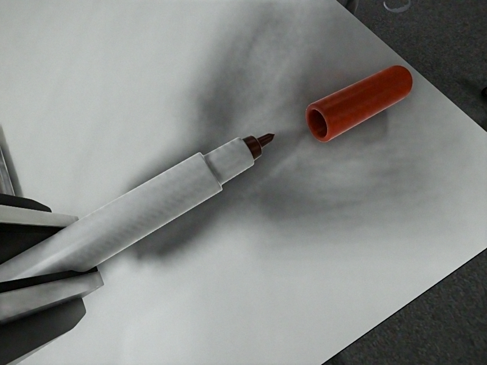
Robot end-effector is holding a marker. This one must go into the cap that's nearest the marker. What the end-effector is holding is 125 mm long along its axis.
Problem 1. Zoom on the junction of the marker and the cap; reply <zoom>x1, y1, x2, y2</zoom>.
<zoom>160, 50, 360, 250</zoom>
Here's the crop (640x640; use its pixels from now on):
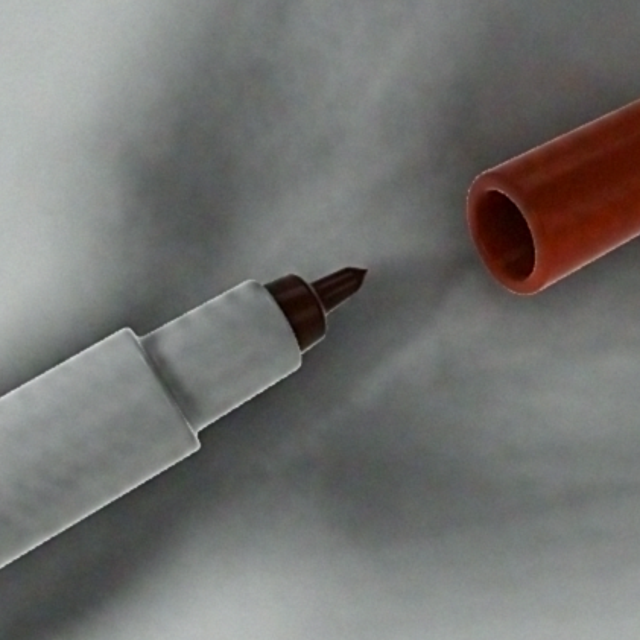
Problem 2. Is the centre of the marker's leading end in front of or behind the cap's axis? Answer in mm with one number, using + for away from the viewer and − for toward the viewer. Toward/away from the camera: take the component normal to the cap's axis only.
-7.8
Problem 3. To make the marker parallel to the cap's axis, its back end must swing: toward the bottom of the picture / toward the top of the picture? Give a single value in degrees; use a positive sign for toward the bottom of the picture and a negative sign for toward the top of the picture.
-3
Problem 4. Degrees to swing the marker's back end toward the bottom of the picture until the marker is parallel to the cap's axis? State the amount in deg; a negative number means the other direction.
-3
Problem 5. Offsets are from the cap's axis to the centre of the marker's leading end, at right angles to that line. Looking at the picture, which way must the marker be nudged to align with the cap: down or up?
Down
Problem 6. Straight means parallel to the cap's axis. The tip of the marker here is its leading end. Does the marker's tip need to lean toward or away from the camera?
It needs to lean toward the camera.
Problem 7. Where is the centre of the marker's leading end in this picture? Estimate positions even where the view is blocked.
(368, 269)
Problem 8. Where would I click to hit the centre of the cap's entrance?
(502, 237)
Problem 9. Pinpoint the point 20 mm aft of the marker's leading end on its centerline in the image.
(214, 359)
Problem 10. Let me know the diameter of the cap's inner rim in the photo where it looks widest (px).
95 px
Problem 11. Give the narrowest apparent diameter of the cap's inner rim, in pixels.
49 px
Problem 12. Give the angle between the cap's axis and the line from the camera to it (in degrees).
63°
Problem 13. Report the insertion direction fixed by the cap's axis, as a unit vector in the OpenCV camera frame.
[0.89, -0.46, 0.01]
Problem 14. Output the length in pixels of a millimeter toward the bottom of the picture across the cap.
7.9
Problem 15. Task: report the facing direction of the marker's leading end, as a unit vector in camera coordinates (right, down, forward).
[0.85, -0.51, 0.11]
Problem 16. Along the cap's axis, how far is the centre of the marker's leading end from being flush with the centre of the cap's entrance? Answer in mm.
19.4 mm
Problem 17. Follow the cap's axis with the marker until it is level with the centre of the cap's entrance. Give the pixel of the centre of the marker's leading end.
(521, 191)
